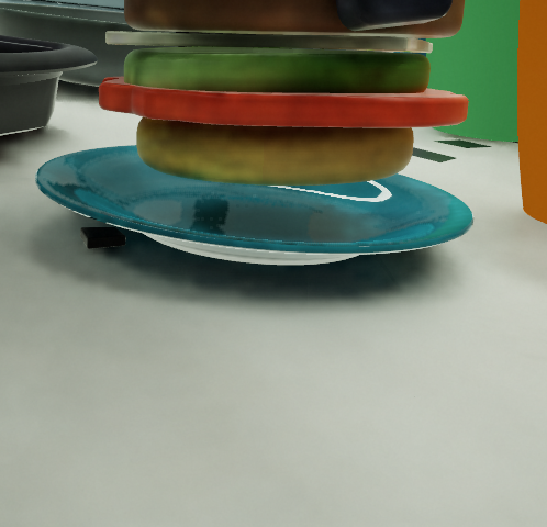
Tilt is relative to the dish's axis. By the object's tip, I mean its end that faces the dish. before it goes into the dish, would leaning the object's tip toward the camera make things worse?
yes
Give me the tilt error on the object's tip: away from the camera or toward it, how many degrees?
Toward the camera, 2°
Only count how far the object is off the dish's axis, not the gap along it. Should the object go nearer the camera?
No
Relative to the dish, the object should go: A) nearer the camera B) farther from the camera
B
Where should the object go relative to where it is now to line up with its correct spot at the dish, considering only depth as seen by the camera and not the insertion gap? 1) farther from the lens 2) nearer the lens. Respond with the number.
1
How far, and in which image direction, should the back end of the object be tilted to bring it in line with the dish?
4° to the right
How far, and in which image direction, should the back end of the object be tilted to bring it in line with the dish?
4° to the right
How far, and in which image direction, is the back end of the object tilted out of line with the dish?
4° to the left
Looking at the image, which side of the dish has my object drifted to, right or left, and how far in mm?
Right, 3.7 mm
